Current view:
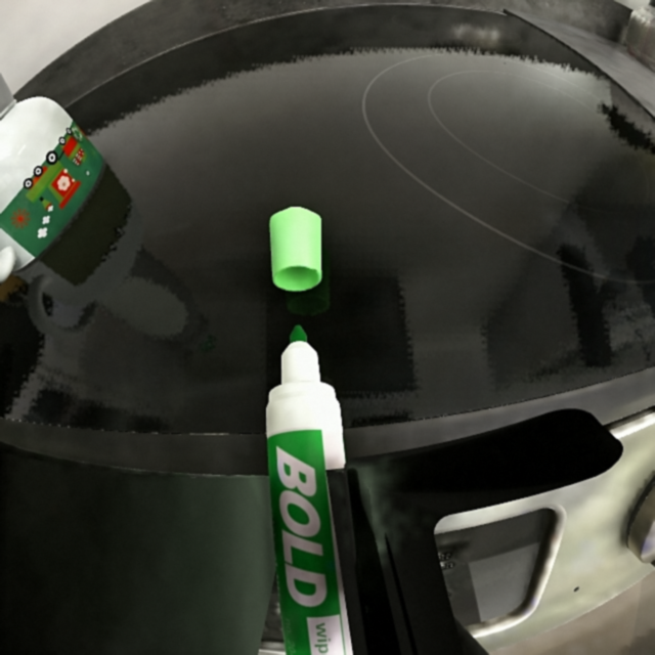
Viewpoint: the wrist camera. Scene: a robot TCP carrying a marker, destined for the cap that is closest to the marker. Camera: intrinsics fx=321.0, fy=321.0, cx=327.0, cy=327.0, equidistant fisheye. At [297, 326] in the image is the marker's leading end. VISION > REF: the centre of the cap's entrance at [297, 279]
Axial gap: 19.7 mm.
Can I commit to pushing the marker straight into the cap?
No. Swing the marker's rear end 9° away from the camera, pivoting on its leading end. Move the marker 7.5 mm away from the camera. Then slide it straight in.
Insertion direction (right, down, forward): [-0.08, -0.92, 0.39]
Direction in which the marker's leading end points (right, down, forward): [-0.10, -0.84, 0.53]
